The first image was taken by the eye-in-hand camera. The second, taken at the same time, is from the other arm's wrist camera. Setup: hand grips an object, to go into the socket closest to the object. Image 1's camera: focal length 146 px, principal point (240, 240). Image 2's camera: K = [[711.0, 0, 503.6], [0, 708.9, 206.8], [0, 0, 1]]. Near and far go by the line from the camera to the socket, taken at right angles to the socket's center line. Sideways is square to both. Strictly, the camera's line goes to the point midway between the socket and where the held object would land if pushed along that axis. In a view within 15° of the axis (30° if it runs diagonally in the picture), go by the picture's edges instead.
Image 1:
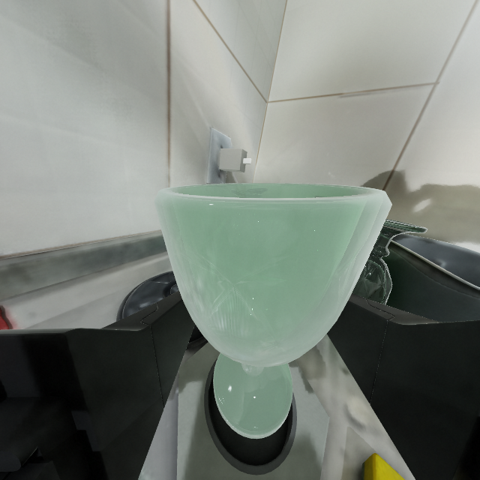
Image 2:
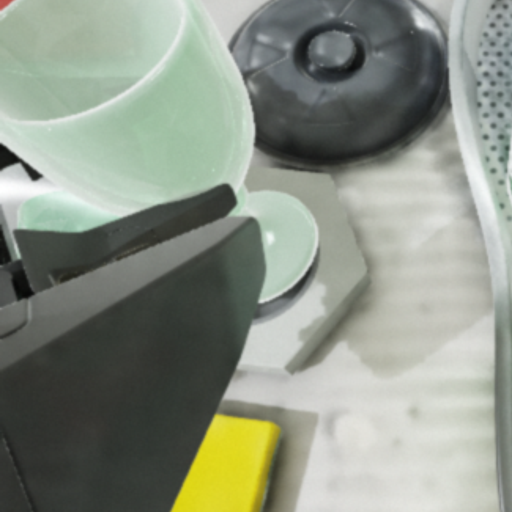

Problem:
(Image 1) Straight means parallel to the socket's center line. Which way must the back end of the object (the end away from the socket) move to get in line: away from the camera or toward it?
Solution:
Away from the camera
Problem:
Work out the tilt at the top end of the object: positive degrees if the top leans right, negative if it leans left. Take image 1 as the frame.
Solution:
-8°
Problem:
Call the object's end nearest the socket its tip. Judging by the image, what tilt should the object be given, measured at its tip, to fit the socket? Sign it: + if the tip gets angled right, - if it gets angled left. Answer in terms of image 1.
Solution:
-8°
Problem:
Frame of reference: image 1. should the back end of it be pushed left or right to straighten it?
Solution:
right
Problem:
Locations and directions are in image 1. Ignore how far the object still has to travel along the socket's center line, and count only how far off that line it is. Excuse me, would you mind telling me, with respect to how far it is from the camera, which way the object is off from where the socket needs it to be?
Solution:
Too far from the camera
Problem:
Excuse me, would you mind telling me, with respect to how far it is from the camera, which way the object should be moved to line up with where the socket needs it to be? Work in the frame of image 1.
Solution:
Nearer the camera
